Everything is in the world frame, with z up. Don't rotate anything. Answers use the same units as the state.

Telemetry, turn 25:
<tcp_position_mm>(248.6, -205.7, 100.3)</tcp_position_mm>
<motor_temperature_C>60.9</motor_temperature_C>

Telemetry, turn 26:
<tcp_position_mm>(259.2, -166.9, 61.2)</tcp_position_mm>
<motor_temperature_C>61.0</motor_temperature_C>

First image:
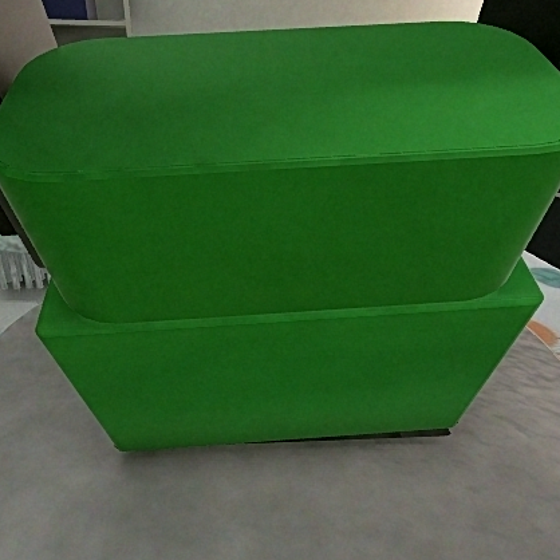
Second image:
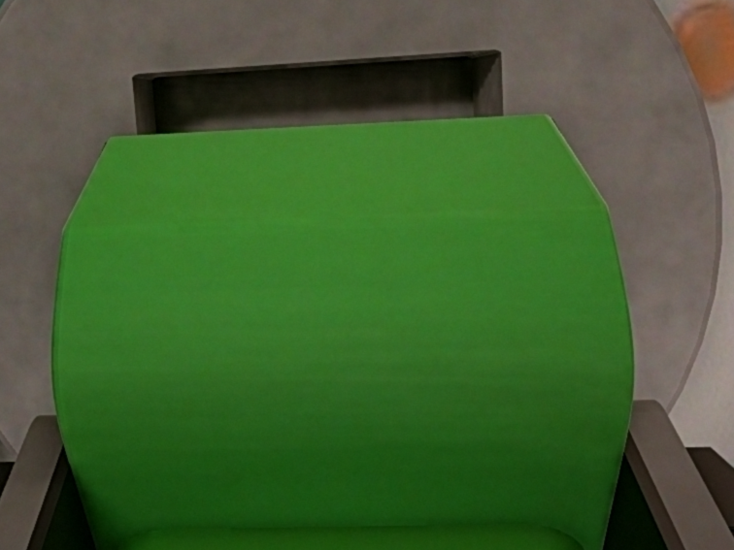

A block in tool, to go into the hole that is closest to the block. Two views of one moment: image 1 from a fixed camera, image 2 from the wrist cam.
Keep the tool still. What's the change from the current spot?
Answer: (0.0, 0.0, 0.0)
